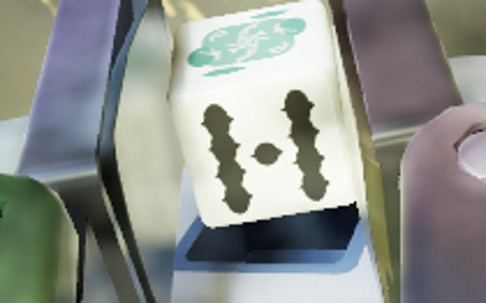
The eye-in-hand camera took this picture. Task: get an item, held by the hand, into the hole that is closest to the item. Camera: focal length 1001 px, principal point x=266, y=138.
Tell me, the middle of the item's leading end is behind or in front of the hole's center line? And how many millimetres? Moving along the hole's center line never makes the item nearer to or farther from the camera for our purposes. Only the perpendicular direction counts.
0 mm

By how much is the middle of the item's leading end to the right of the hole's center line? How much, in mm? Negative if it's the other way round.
1

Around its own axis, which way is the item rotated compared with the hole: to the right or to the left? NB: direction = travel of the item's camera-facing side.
right

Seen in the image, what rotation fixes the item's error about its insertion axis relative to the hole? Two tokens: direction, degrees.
clockwise 18

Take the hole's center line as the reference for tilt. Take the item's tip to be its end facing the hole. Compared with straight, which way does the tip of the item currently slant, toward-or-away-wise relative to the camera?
Away from the camera

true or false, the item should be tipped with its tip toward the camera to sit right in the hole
true

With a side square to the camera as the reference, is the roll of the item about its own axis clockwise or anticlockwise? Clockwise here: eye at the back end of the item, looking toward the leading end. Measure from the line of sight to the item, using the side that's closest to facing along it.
clockwise

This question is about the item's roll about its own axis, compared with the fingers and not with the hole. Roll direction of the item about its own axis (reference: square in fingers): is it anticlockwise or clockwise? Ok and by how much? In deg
anticlockwise, 1°
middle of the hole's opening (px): x=282, y=218
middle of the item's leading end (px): x=279, y=175
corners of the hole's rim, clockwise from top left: x=235, y=180, x=377, y=178, x=340, y=264, x=180, y=261
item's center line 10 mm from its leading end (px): x=261, y=93
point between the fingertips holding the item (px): x=249, y=6
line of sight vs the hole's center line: 61°
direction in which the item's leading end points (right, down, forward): [0.18, 0.83, 0.52]
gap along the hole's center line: 5 mm
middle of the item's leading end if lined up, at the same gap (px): x=274, y=175
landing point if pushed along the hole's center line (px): x=287, y=218
